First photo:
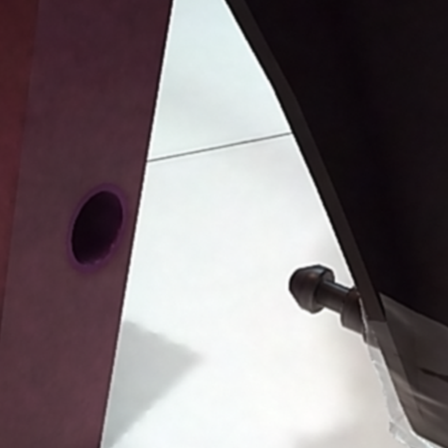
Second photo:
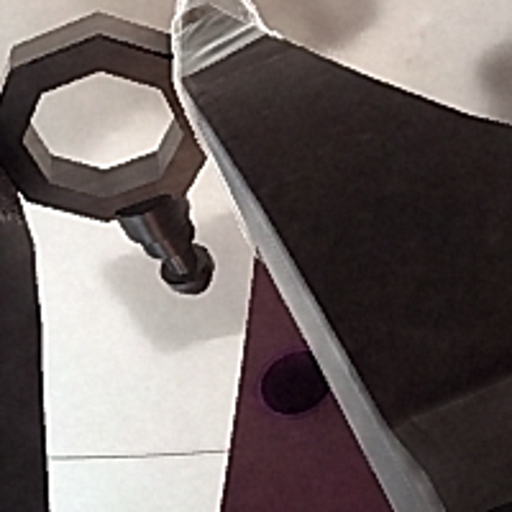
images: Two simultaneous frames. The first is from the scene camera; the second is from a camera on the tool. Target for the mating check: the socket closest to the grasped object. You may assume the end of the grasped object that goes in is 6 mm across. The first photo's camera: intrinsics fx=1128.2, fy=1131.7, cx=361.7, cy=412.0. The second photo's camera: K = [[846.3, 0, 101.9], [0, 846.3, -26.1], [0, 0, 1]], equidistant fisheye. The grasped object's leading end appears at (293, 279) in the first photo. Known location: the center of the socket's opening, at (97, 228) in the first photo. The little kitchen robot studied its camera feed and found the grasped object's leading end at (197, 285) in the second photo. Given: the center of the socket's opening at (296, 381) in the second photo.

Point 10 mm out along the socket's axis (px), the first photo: (159, 254)
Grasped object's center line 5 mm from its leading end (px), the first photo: (327, 294)
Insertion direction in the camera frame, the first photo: [-0.87, -0.38, 0.32]
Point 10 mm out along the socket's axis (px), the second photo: (275, 344)
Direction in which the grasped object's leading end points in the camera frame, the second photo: [0.41, 0.81, 0.42]
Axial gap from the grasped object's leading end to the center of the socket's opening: 27.5 mm
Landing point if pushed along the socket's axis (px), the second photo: (270, 399)
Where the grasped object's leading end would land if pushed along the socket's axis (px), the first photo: (117, 208)
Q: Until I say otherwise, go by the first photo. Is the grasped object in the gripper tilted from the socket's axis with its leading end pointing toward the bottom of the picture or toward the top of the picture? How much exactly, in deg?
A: Up, 1 degree
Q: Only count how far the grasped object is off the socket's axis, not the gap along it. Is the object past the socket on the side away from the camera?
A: Yes
